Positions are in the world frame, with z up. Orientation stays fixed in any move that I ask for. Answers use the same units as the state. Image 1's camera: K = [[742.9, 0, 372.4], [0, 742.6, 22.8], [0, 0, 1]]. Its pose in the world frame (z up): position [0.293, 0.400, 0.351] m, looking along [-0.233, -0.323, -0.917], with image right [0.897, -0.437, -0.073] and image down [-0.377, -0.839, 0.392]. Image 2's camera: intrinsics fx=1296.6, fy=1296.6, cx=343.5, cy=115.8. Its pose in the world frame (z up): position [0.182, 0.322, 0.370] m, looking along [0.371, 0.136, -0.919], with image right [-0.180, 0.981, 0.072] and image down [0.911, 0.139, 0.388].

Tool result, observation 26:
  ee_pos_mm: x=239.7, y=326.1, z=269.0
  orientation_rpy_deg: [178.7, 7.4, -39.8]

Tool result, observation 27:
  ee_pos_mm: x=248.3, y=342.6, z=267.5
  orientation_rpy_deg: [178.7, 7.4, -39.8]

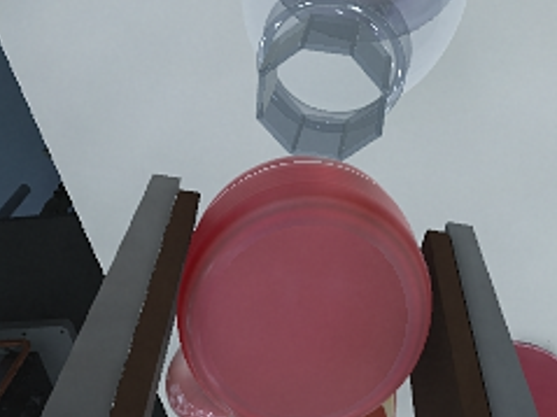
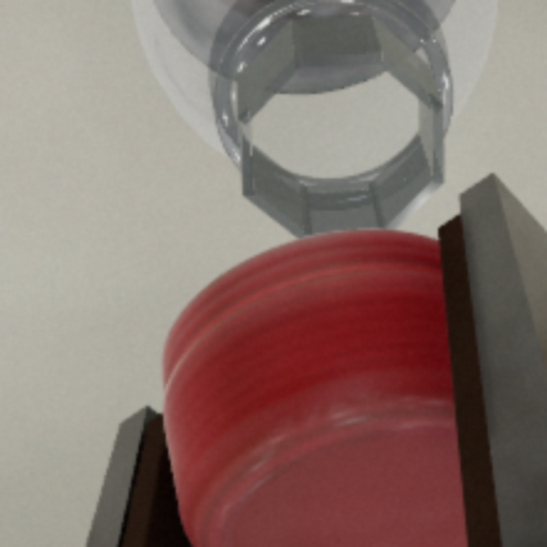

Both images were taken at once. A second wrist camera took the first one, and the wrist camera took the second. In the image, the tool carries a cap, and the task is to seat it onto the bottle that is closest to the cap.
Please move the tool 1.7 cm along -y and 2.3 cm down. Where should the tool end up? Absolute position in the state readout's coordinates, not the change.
x=248.3, y=325.6, z=244.5

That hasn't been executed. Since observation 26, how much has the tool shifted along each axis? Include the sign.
x=8.6, y=16.5, z=-1.5
